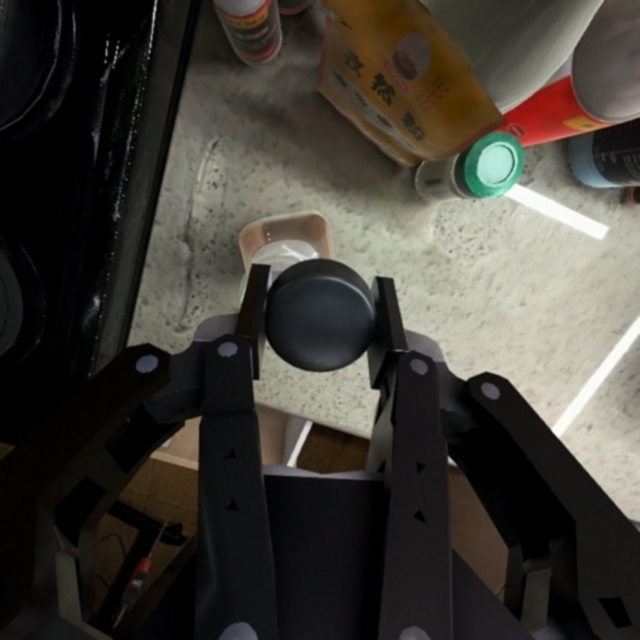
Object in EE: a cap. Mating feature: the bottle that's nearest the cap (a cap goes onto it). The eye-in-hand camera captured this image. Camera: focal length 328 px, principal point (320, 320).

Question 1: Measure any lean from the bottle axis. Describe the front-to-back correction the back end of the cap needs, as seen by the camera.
Leaning toward the camera
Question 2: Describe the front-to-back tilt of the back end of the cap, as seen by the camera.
Leaning away from the camera
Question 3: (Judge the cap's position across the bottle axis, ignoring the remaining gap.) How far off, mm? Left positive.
-16.6 mm
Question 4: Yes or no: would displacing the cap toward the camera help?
No
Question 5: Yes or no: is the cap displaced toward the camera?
Yes
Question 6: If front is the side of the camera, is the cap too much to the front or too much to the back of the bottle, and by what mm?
Too much to the front, 6.1 mm.
